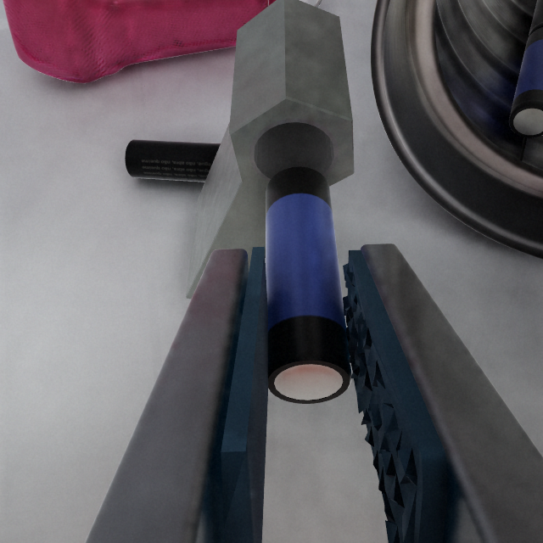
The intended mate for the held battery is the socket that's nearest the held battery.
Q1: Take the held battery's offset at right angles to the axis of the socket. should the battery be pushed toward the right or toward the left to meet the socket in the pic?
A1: toward the left
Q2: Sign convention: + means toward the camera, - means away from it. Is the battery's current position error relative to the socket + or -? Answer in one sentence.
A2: The error is -.
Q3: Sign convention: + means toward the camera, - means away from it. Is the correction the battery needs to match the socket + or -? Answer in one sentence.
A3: The correction is +.
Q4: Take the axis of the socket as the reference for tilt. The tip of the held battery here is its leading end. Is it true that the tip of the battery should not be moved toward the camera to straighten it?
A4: No
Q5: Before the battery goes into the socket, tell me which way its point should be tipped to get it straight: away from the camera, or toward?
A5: Toward
